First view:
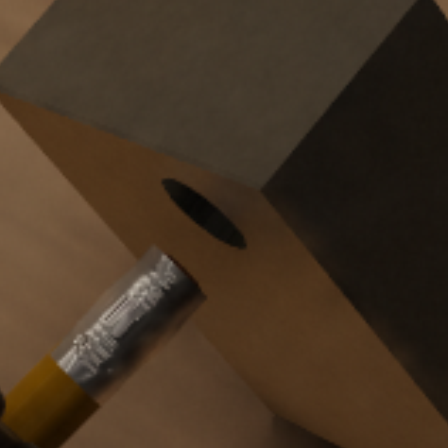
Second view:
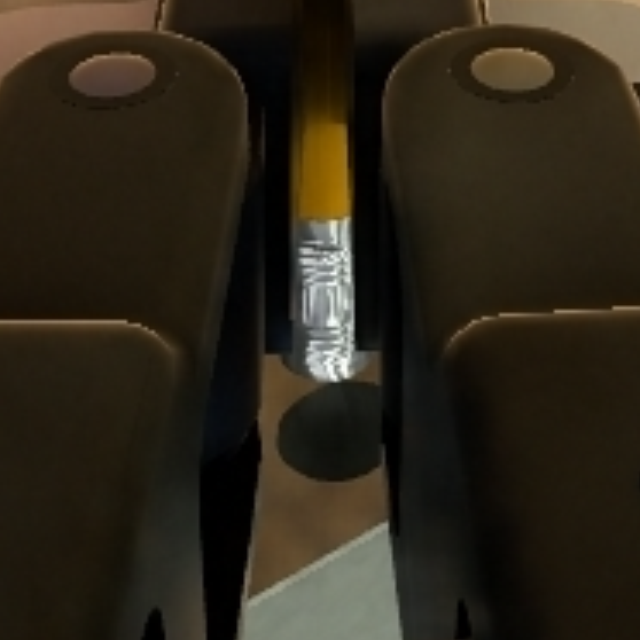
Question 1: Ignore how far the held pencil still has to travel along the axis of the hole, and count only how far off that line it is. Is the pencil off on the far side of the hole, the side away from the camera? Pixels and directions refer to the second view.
Yes
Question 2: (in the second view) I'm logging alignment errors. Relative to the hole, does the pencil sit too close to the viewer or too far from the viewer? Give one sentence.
It sits too far from the viewer.
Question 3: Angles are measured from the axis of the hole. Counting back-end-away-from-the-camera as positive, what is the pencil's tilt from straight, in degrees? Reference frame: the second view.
6 degrees
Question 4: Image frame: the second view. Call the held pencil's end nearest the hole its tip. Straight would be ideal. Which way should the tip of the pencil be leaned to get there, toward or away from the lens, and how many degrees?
Away from the lens, 6°
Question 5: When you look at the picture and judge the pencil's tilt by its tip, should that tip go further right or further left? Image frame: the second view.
The tip should go further right.
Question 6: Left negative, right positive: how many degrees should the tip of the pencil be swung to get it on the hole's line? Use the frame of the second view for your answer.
11°
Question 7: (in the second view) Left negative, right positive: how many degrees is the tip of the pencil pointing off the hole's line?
-11°
